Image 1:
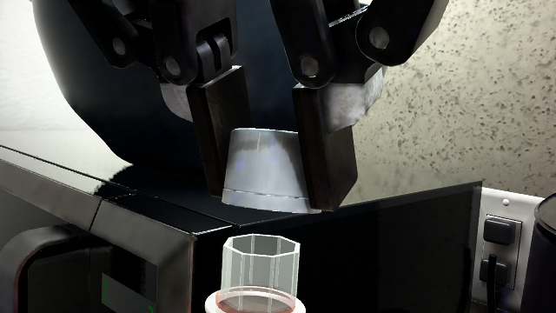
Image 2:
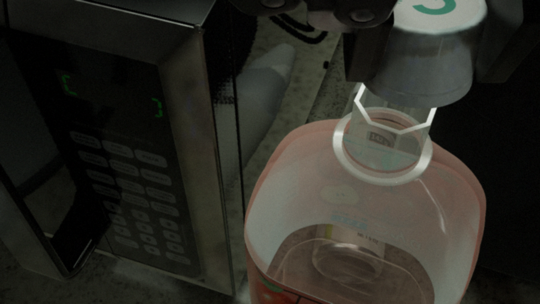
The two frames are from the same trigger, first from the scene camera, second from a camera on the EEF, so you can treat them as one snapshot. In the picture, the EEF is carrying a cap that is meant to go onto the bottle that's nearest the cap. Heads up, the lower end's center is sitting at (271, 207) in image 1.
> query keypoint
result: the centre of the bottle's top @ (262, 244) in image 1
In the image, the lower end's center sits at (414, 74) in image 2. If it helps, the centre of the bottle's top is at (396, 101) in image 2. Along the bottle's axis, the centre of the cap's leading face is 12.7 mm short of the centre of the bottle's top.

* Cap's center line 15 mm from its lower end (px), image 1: (276, 159)
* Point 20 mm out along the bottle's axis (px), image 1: (266, 182)
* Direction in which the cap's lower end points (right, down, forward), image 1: [-0.10, 0.99, -0.03]
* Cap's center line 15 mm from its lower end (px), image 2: (422, 28)
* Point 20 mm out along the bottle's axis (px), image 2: (409, 52)
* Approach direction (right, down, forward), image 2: [0.00, 0.60, 0.80]
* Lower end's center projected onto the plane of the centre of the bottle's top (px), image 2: (406, 104)
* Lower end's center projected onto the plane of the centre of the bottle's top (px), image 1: (268, 247)
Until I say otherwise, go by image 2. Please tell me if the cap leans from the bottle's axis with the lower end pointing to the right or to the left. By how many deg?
5° right
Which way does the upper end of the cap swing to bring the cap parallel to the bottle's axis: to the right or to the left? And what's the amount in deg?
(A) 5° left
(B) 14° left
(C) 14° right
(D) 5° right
D
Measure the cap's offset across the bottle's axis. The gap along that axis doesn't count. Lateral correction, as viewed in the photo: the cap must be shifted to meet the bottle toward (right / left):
Left
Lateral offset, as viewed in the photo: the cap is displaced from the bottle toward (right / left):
Right
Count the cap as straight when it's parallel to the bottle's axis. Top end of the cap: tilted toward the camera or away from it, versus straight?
Away
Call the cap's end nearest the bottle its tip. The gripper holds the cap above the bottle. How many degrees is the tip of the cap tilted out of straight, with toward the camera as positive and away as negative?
+8°
